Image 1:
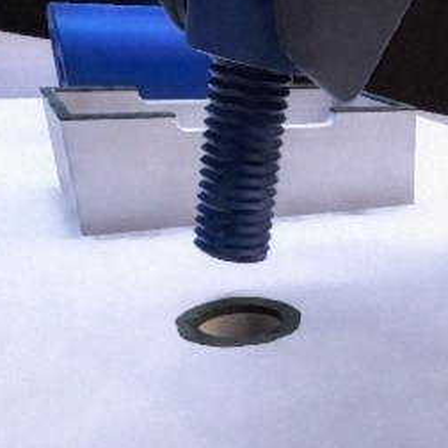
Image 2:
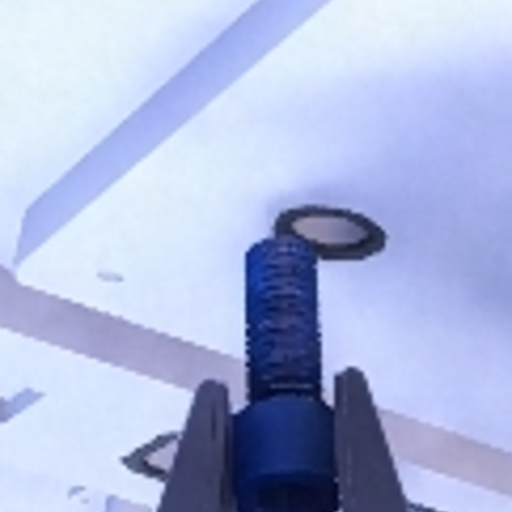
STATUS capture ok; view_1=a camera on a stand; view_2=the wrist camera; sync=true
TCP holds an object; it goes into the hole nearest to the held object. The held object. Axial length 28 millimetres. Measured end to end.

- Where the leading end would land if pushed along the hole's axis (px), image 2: (286,211)
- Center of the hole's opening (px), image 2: (329,234)
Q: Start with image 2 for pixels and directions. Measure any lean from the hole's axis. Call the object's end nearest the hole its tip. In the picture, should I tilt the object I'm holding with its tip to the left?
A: No
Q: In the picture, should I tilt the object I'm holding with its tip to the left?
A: No
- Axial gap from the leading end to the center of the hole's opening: 5 mm
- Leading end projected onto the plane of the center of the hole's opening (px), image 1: (236,297)
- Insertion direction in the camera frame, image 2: [0.11, -0.80, 0.59]
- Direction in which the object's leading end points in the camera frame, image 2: [-0.05, -0.73, 0.68]
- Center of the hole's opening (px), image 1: (239,319)
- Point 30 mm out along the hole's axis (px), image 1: (208,4)
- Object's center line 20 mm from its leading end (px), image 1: (251,60)
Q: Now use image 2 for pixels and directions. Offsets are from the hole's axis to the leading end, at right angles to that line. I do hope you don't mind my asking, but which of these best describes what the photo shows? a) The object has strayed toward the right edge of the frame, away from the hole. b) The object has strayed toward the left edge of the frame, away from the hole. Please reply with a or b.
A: b
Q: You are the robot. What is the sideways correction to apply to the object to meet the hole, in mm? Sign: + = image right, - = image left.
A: +5 mm
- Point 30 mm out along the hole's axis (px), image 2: (298,496)
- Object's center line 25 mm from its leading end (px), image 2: (287,471)
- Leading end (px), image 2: (280,256)
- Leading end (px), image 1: (231,251)
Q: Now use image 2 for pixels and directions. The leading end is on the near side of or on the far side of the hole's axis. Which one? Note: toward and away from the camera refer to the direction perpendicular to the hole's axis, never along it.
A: Near side
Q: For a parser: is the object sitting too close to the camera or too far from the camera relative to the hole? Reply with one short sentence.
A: It is too close to the camera.
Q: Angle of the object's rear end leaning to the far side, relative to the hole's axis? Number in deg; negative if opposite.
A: -7.0
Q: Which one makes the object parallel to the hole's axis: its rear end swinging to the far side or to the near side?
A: Far side
